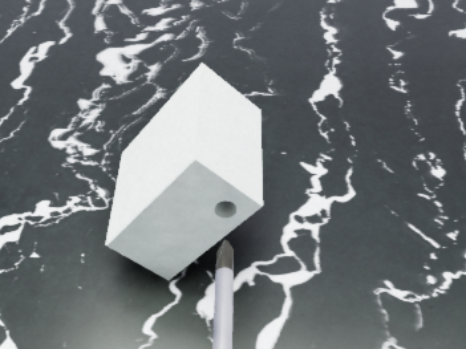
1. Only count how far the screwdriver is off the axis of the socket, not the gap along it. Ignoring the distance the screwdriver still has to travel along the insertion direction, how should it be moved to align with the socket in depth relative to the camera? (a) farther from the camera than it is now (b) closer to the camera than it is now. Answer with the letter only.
a
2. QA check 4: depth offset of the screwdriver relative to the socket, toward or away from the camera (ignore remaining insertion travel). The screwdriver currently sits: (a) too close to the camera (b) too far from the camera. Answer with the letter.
a
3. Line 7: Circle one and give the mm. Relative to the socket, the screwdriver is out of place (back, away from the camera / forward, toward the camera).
Forward, toward the camera, 2.6 mm
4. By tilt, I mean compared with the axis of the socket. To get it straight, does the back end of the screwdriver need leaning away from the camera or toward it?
Away from the camera
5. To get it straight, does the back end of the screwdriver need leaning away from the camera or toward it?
Away from the camera
